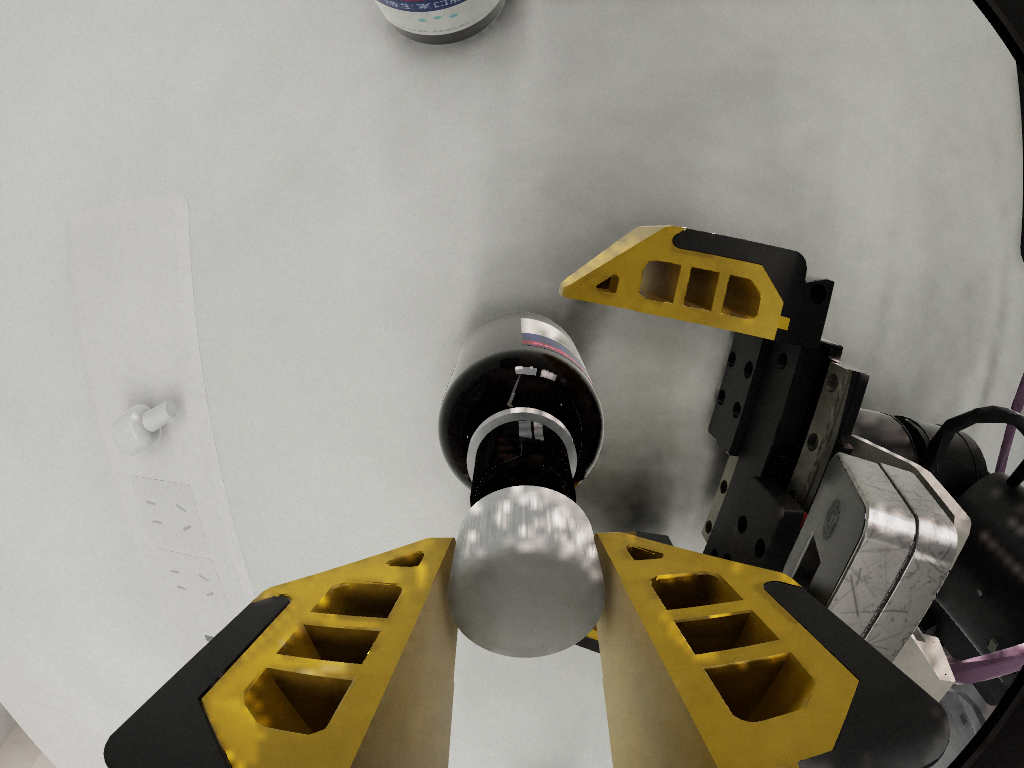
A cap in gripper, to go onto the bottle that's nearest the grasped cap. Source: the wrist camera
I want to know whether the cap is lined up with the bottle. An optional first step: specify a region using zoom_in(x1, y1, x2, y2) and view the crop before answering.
zoom_in(360, 390, 640, 670)
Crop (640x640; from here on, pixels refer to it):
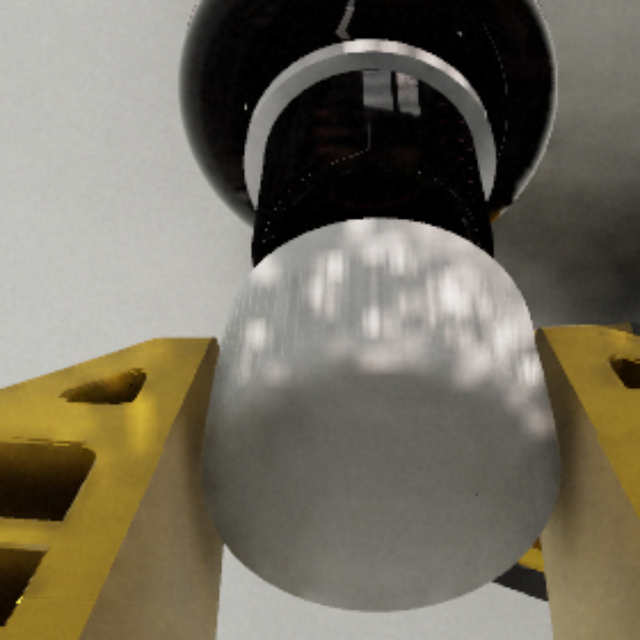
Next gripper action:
Tilt the cap's tail end 3.4° away from the camera, pivoting on its leading end. Move the cap 2.8 mm towards the camera. Then push it straight on.
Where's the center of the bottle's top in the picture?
(372, 255)
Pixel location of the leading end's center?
(377, 353)
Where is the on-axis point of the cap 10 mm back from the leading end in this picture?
(379, 421)
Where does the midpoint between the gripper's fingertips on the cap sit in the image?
(377, 382)
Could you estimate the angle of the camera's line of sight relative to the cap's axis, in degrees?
33.9
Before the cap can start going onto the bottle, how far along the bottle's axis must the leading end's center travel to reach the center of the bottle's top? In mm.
12.1 mm
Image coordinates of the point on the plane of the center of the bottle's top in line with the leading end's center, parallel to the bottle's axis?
(375, 279)
